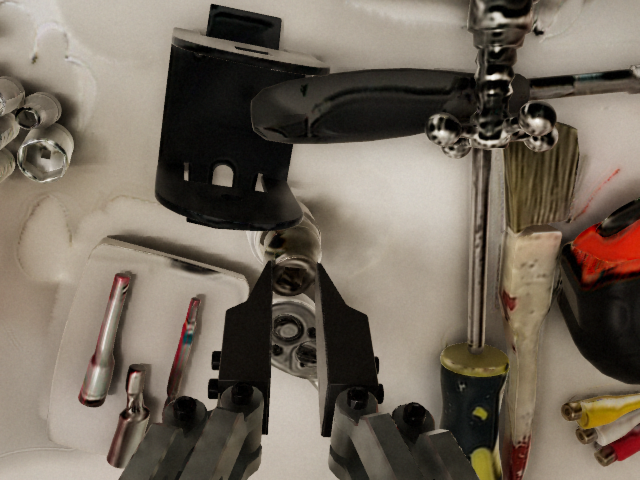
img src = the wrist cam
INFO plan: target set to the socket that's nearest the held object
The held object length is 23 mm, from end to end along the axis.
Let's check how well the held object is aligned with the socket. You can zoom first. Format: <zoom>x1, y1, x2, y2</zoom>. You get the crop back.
<zoom>160, 120, 340, 300</zoom>
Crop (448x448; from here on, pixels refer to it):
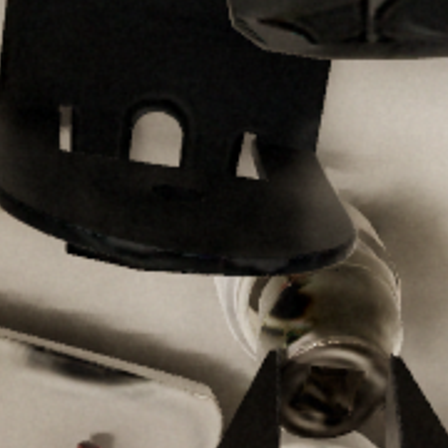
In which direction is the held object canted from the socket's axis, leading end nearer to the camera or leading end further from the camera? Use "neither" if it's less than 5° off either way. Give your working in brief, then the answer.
Leading end at (328, 301)
20 mm back along its center line: (330, 387)
If it were straight, that would be at (350, 357)
The difference has a component of 23.5 px further from the camera
At about 6.96 px/mm, that's 23.5 / 6.96 = 3.4 mm
Its rear end leans asin(3.4 / 20) = 10° that way, so its leading end points nearer to the camera
So: nearer
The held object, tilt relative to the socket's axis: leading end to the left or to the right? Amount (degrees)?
11° right
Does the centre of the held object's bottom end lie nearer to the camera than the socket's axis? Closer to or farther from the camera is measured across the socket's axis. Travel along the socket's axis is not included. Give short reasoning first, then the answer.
Leading end at (328, 301), socket at (318, 307)
Gap along the axis ≈ 15.3 mm
Pushed straight in, it lands at (314, 265)
Its miss has a component of 41.2 px nearer to the camera
Scale that way ≈ 6.17 px/mm
Offset = 41.2 / 6.17 = 6.7 mm
So: yes
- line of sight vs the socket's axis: 23°
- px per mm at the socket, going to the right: 6.6
